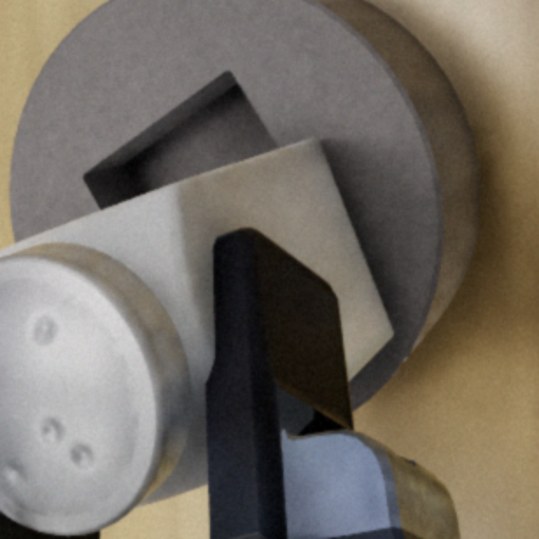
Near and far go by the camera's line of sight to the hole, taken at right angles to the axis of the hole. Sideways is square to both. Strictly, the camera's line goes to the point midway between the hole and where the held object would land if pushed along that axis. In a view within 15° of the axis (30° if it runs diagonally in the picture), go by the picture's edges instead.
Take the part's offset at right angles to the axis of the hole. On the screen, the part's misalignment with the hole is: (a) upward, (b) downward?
(b) downward

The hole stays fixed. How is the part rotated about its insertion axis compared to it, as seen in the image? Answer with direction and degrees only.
clockwise 12 degrees

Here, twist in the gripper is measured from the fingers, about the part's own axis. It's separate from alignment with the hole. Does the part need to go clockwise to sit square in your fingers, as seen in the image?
No

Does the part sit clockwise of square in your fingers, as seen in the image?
Yes

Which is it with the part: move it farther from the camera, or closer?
Move it farther from the camera, 6 mm.

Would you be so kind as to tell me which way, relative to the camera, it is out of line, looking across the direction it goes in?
Toward the camera
